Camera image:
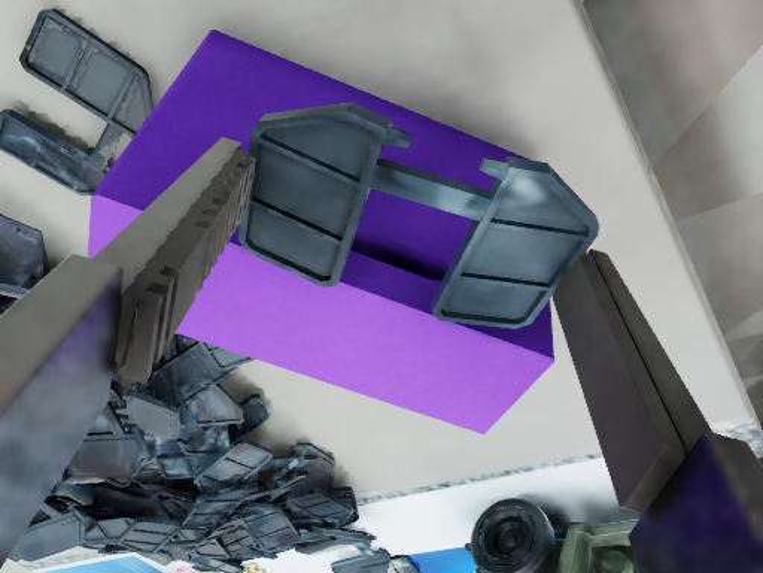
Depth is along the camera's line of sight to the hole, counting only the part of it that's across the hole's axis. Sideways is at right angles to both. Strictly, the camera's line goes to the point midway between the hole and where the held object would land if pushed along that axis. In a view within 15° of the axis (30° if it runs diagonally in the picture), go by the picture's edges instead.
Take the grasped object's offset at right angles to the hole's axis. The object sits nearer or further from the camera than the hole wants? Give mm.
Nearer, 21 mm.

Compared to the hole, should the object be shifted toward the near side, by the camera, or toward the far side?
Toward the far side, 21 mm.

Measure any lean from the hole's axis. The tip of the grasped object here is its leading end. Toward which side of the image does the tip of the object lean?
Right

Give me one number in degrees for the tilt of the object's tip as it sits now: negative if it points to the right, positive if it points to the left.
-4.3°

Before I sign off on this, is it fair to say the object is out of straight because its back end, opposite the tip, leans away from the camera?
No

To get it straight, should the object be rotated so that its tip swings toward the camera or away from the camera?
Toward the camera

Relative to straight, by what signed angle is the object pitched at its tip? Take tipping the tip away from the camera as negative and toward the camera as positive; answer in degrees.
-5.9°
